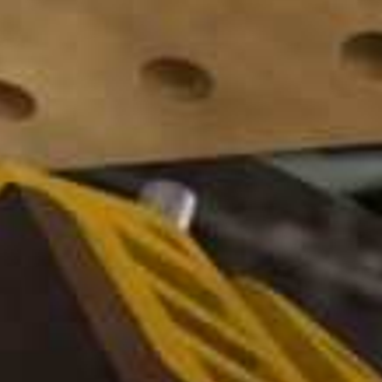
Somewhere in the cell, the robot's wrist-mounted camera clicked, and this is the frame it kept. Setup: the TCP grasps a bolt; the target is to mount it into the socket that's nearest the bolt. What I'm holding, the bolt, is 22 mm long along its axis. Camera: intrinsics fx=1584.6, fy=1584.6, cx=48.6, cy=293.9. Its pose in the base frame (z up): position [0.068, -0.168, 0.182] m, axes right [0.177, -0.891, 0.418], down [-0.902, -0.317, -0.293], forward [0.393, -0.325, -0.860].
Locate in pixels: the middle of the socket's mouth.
(176, 80)
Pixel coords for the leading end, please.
(168, 196)
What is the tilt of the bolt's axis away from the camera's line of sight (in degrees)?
57.6
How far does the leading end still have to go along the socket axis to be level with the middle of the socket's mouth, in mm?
14.0 mm
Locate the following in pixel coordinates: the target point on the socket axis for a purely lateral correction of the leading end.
(146, 197)
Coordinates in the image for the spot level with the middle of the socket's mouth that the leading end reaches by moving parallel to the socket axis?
(198, 77)
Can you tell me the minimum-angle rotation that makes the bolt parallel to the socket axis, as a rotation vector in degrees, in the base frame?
[0, -2, 4]
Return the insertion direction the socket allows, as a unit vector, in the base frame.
[1.00, -0.08, 0.00]
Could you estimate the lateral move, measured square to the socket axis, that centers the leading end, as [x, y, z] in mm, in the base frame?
[0.1, 1.4, -2.1]
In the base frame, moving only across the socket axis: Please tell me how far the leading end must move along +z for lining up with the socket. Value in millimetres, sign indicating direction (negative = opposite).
-2.1
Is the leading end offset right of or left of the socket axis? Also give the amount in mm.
2.1 mm right
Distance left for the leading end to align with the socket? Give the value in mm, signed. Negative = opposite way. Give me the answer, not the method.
2.1
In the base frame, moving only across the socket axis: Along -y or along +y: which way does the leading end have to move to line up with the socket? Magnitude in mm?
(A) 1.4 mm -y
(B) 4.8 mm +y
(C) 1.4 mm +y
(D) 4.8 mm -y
C
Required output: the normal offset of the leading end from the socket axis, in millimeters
2.5
